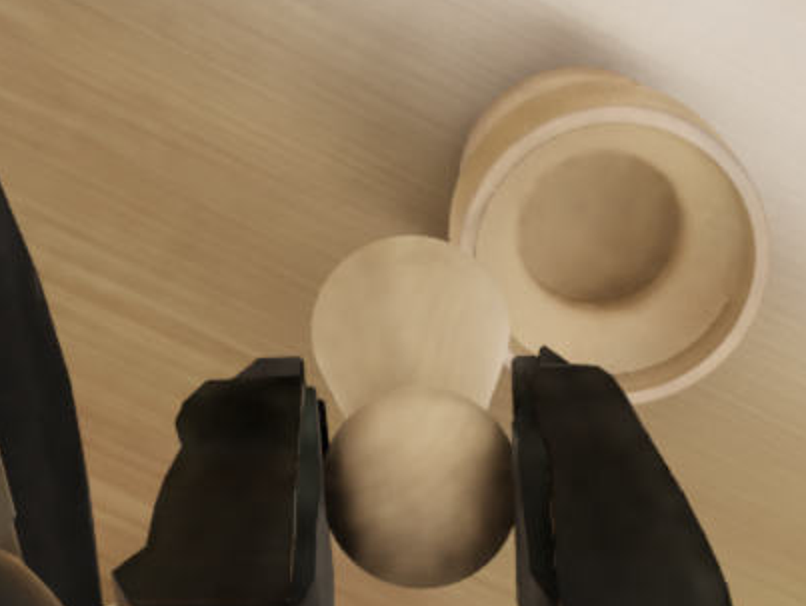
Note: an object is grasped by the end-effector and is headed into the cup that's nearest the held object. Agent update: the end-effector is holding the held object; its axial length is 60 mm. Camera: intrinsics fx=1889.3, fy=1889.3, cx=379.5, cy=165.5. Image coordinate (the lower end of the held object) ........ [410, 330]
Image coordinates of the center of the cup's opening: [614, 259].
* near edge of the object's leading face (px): [384, 238]
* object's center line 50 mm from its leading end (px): [421, 488]
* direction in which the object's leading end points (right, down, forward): [-0.01, -0.23, 0.97]
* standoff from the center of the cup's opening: 48.2 mm
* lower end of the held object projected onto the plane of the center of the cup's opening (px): [405, 234]
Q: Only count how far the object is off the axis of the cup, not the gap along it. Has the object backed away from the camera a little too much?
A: No
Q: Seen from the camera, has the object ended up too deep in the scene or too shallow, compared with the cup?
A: Too shallow
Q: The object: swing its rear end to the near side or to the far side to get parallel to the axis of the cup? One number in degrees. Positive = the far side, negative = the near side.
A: -1.2
